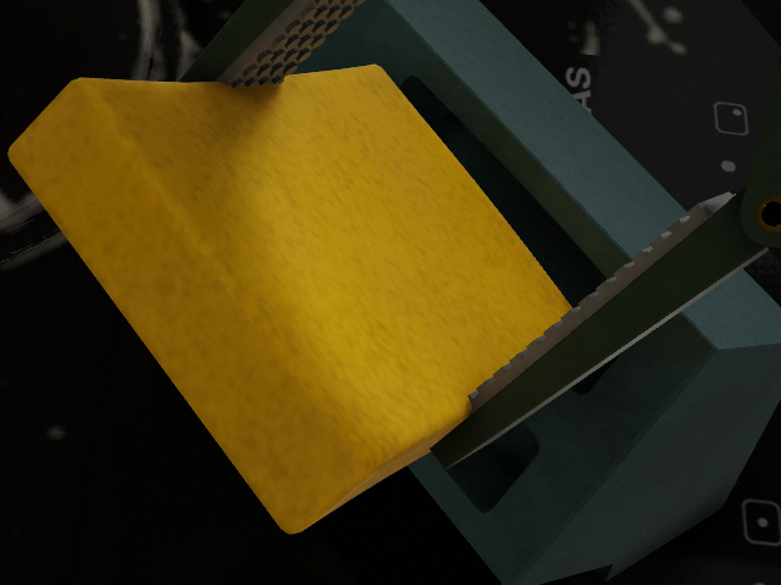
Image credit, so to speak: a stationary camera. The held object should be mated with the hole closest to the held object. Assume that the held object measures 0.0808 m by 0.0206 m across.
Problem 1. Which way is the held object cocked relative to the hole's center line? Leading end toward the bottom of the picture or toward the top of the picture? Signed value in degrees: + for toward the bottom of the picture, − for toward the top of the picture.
-6
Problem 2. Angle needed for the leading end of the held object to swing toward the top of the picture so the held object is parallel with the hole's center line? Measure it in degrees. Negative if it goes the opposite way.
-6
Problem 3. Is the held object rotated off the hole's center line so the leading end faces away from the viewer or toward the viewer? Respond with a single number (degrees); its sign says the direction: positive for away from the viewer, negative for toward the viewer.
13
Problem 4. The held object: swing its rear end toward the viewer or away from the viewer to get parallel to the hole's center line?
away
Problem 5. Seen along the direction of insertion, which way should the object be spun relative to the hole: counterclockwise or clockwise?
It should be spun counterclockwise.
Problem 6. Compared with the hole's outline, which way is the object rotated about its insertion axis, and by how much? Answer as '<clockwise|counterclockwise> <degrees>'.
clockwise 10
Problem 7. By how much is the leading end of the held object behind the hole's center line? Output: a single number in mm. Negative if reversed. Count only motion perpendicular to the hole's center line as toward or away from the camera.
0.0
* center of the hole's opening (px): [494, 228]
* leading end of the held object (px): [460, 227]
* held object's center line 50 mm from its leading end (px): [361, 255]
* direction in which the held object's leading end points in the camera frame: [0.42, -0.14, 0.90]
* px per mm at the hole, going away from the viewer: 3.7
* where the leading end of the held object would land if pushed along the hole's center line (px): [494, 228]
